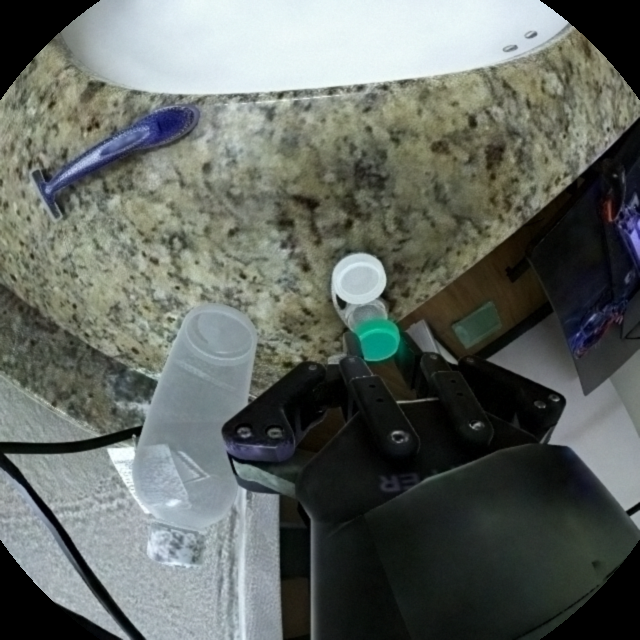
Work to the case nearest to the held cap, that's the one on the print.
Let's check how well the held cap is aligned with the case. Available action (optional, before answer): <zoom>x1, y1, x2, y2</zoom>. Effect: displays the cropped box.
<zoom>320, 270, 420, 370</zoom>
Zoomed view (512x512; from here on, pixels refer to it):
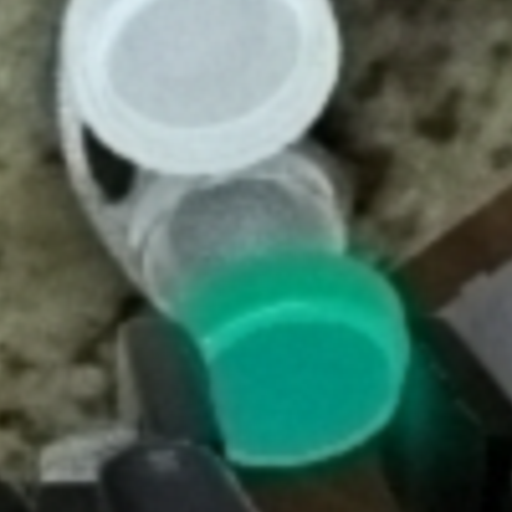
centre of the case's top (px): (241, 254)
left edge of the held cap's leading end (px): (162, 369)
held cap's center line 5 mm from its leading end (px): (288, 370)
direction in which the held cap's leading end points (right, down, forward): [-0.01, -0.67, 0.74]
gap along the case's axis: 11.8 mm
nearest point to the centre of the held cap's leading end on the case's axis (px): (258, 320)
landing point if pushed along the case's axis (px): (265, 275)
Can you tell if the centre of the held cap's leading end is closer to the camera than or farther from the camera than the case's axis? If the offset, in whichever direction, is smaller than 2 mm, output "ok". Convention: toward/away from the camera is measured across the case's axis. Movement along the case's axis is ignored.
farther
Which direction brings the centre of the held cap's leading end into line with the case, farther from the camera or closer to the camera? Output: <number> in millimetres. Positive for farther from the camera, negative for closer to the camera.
-4.8
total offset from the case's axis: 5.3 mm
